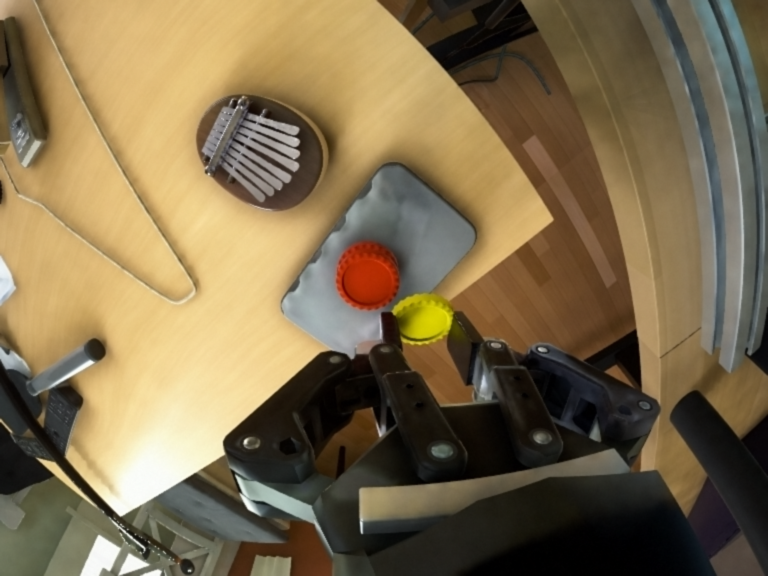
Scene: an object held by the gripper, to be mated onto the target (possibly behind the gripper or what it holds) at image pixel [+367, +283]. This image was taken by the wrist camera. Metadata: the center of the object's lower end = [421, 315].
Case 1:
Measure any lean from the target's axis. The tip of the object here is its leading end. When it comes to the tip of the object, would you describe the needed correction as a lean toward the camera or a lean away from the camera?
Away
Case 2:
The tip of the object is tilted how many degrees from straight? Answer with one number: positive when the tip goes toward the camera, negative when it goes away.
+16.2°
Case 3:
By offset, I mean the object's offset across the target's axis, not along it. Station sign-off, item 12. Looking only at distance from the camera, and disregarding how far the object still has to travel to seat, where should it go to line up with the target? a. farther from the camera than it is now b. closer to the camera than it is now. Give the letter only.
b
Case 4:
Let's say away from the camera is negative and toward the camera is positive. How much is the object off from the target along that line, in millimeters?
-15.6 mm
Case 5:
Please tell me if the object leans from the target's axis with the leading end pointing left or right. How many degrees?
Left, 2.6°
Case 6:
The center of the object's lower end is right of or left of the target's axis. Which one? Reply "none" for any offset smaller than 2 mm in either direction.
Right
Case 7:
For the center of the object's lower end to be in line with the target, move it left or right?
Left
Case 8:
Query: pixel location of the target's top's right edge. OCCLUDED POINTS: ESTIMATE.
[399, 281]
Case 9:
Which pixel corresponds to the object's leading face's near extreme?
[422, 292]
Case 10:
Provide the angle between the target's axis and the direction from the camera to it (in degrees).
25.7°
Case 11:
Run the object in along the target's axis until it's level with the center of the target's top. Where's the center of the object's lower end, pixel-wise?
[420, 307]
